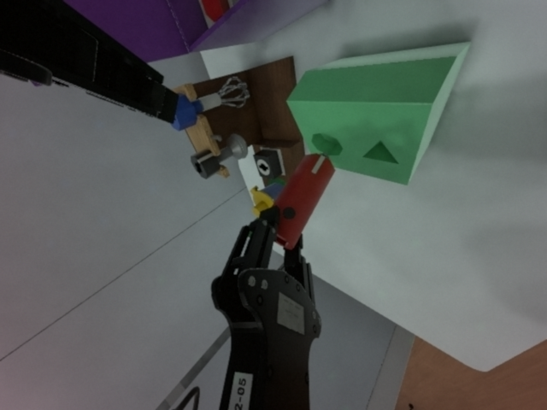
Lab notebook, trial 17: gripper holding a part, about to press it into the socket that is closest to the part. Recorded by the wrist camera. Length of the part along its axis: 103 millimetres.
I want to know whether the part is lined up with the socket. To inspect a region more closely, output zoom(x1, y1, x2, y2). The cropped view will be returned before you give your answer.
zoom(250, 100, 400, 250)
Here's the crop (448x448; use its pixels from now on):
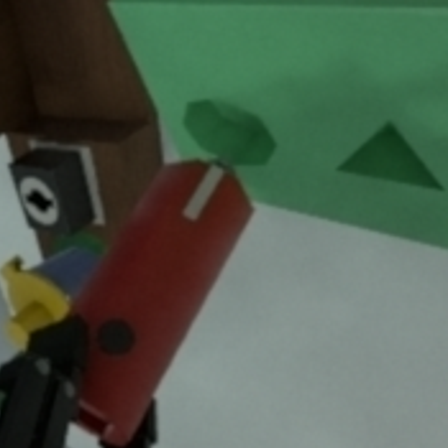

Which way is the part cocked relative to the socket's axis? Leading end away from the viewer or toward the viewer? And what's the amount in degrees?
Away, 14°

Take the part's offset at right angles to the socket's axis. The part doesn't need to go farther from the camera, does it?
Yes, it does.

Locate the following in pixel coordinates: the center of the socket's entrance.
(227,134)

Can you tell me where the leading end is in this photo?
(221,168)

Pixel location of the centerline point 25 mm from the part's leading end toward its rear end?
(191,218)

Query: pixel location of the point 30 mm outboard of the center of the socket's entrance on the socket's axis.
(188,200)

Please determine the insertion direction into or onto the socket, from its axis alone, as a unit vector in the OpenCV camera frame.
[0.51, -0.85, 0.12]

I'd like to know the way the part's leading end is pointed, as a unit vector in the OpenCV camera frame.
[0.51, -0.78, 0.35]

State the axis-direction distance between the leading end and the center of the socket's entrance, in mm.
16.0 mm

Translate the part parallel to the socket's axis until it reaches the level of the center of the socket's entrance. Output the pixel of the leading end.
(242,132)
